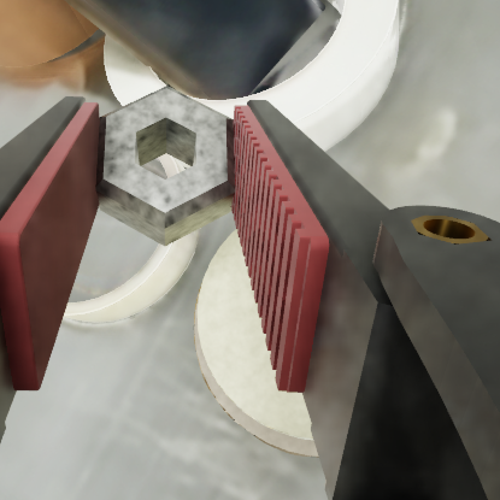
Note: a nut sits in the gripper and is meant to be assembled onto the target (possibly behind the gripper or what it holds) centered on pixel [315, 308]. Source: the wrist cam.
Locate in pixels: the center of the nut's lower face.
[166, 181]

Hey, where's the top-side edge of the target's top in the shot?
[306, 194]

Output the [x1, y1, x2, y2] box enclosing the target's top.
[196, 194, 454, 439]

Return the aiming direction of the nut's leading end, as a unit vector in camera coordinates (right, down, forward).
[-0.01, 0.31, 0.95]

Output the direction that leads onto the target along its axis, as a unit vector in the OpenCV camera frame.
[0.32, 0.29, 0.90]

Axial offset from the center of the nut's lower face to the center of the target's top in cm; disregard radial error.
Unclear from nearly end-on: roughly 3.20 to 4.80 cm. A side view would settle it.

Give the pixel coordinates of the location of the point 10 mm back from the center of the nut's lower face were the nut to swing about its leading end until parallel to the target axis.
[150, 161]

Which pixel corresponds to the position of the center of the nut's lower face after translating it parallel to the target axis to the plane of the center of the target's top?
[206, 232]

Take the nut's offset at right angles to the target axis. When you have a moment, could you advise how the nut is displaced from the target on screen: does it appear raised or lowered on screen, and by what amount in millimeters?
Raised, 25.7 mm

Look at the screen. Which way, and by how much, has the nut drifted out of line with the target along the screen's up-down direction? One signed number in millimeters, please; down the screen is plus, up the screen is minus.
-25.7 mm

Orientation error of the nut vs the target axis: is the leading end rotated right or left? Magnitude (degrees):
20 degrees left

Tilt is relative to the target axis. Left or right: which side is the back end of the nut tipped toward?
Right
